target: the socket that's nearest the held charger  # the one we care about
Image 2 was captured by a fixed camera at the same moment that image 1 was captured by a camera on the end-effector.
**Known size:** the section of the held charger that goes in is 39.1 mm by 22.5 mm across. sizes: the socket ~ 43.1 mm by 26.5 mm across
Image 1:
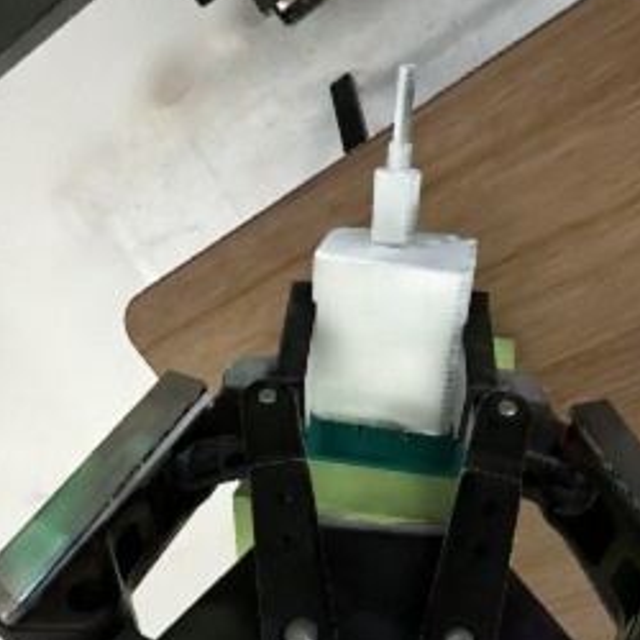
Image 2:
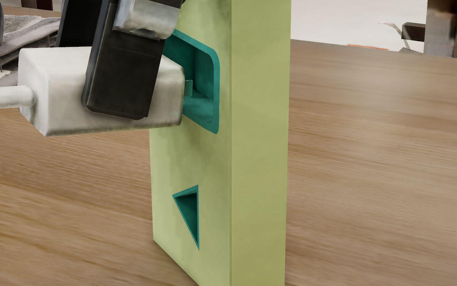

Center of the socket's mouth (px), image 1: (382, 438)
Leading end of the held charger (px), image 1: (382, 431)
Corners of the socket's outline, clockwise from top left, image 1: (320, 409), (459, 424), (453, 472), (298, 454)
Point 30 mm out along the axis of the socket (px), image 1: (386, 343)
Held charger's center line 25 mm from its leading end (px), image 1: (388, 357)
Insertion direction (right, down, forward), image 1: [-0.02, 0.88, 0.48]
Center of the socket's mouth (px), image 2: (186, 76)
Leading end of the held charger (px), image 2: (185, 83)
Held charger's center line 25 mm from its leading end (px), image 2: (120, 87)
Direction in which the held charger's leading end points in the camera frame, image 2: [0.89, -0.08, 0.44]
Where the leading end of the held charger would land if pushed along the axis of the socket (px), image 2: (187, 83)
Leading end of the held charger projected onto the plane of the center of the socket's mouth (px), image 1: (382, 434)

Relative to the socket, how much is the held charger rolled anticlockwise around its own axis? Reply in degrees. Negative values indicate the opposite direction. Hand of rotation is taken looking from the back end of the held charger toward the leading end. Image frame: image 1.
1.2

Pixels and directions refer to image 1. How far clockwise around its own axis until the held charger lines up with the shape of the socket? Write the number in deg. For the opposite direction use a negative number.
1.2

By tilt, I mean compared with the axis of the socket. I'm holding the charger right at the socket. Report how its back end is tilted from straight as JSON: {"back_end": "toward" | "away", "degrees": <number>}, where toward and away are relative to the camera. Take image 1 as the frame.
{"back_end": "toward", "degrees": 5.3}

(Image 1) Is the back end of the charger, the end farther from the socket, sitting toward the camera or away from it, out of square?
Toward the camera

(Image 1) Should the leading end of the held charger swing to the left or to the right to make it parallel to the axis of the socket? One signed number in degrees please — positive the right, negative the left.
1.5

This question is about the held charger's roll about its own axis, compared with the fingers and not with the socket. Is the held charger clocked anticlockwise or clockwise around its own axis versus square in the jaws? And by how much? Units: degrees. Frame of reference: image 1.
7.1 deg clockwise

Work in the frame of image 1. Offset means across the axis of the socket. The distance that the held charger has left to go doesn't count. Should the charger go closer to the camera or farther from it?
Closer
